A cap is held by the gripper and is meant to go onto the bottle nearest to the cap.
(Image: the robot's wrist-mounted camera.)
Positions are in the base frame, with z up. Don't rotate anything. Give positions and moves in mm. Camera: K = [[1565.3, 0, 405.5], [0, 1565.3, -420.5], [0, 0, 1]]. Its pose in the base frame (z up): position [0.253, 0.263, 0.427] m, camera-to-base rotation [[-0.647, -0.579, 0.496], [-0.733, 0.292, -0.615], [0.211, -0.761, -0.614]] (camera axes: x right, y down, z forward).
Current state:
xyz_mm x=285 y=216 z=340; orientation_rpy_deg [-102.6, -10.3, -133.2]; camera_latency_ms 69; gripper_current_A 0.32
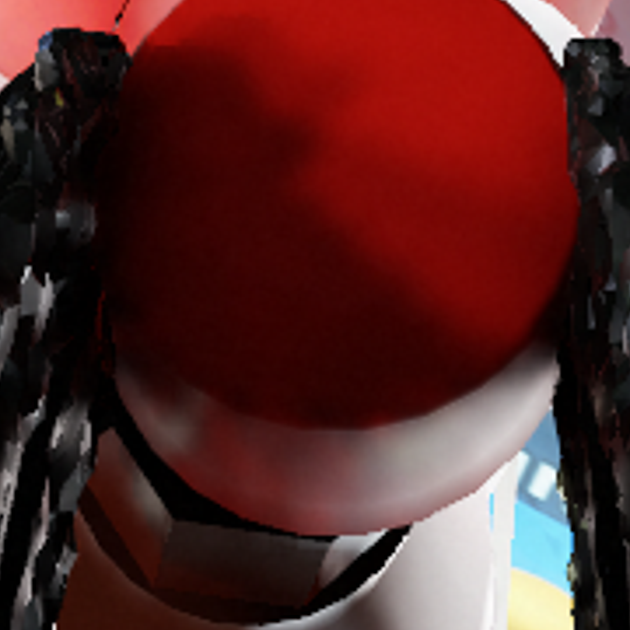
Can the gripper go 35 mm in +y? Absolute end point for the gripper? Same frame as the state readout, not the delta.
x=285 y=251 z=340
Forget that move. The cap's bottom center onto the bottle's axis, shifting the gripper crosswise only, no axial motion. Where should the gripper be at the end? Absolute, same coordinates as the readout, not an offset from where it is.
x=285 y=220 z=340
